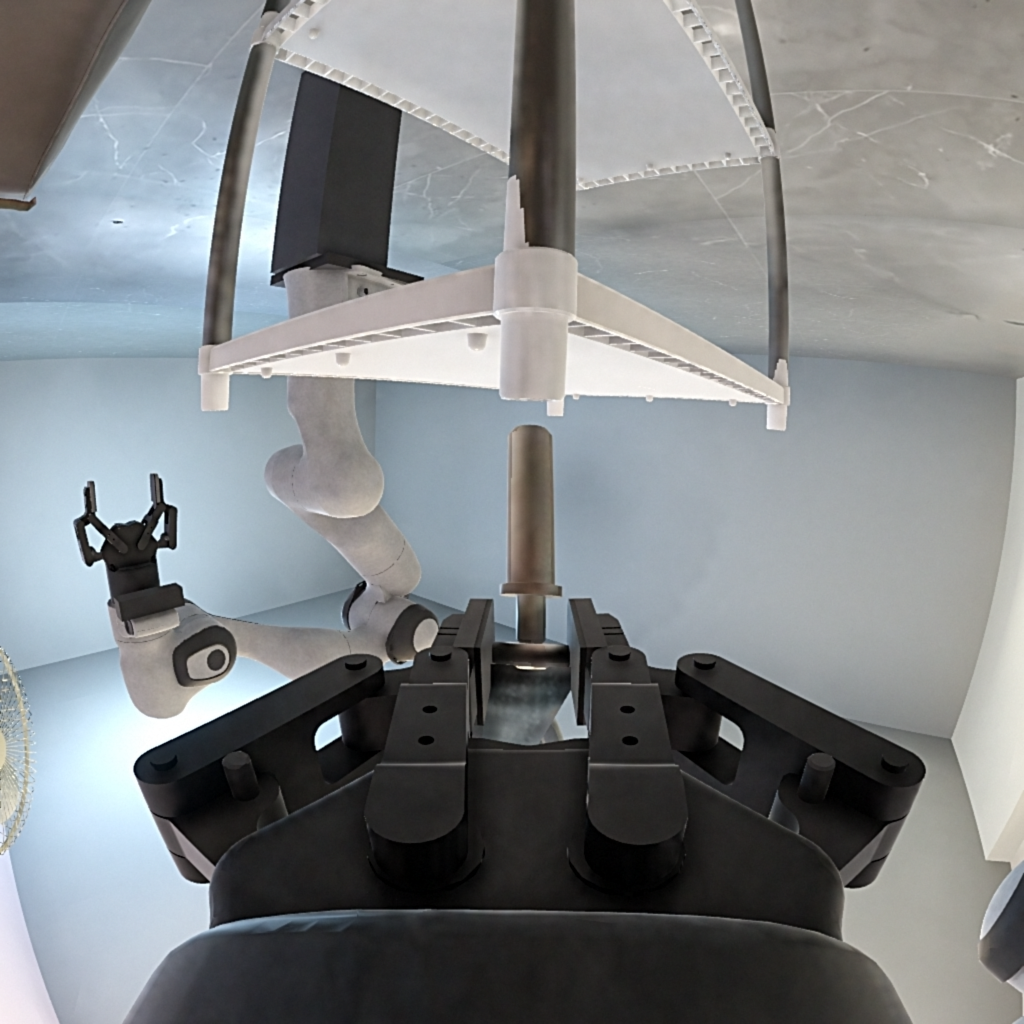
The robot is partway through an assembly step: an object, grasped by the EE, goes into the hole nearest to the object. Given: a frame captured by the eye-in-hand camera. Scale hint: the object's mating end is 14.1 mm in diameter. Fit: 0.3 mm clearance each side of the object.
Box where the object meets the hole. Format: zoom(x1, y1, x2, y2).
zoom(440, 330, 710, 600)
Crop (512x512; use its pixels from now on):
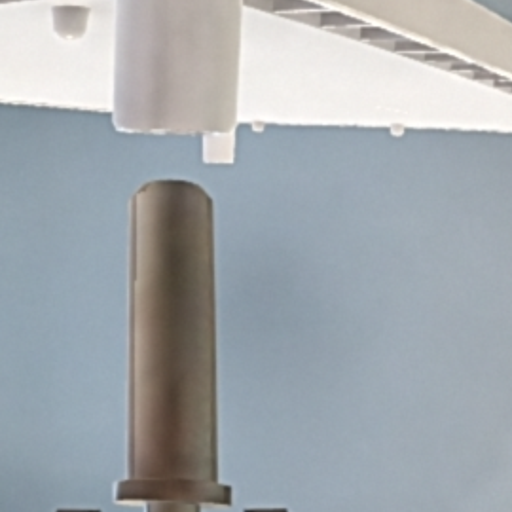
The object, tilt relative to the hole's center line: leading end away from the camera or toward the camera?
away
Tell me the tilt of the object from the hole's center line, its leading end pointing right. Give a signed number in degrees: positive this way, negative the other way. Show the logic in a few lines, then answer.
Leading end at (170, 188)
30 mm back along its center line: (165, 370)
If it were straight, that would be at (164, 368)
The difference has a component of 1.7 px right
At about 6.15 px/mm, that's 1.7 / 6.15 = 0.3 mm
Its back end leans asin(0.3 / 30) = 1° that way, so its leading end points left
Answer: -1
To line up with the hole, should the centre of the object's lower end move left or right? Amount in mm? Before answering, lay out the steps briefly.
Leading end at (170, 188), hole at (174, 132)
Gap along the axis ≈ 9.2 mm
Pushed straight in, it lands at (173, 132)
Its miss has a component of 1.2 px left
Scale that way ≈ 6.14 px/mm
Offset = 1.2 / 6.14 = 0.2 mm
Answer: right, 0.2 mm
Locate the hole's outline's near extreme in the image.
(174, 130)
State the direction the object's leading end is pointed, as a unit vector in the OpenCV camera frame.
[0.03, -0.99, 0.15]
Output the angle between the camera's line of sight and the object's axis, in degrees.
72°
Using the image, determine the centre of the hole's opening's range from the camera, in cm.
16.4 cm
